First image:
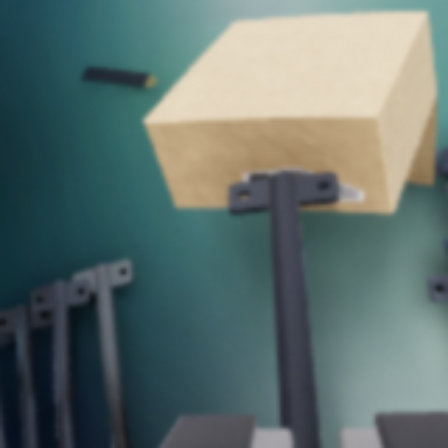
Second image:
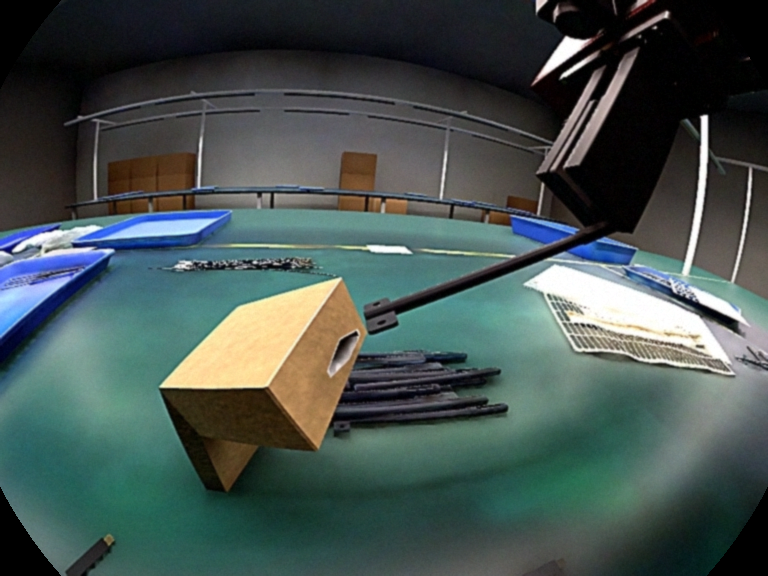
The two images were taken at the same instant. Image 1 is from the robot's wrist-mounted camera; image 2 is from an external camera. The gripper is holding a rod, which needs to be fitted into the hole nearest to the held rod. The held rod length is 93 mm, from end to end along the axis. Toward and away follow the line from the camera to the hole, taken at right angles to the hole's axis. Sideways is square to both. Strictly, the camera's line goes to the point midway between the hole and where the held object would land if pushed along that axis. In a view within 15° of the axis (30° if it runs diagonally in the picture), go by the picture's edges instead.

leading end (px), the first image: [282, 178]
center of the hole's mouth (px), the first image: [302, 184]
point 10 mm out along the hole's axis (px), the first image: [284, 217]
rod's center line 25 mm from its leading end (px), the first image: [289, 279]
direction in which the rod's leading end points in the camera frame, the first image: [-0.07, -0.78, 0.62]
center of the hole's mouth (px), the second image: [344, 349]
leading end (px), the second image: [365, 318]
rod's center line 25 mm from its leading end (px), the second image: [457, 285]
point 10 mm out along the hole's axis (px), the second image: [377, 343]
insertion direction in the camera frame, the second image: [-0.92, 0.22, 0.33]
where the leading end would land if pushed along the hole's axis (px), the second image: [334, 324]
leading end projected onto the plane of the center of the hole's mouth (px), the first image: [299, 148]
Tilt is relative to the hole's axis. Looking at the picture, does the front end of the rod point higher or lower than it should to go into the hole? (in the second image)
lower
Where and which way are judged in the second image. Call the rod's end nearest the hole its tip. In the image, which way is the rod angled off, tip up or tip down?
Tip down
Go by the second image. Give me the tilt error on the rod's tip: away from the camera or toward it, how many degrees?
Toward the camera, 19°
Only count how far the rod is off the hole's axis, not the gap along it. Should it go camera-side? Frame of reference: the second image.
No.
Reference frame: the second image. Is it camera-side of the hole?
Yes.
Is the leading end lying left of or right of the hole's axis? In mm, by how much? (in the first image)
3.5 mm left
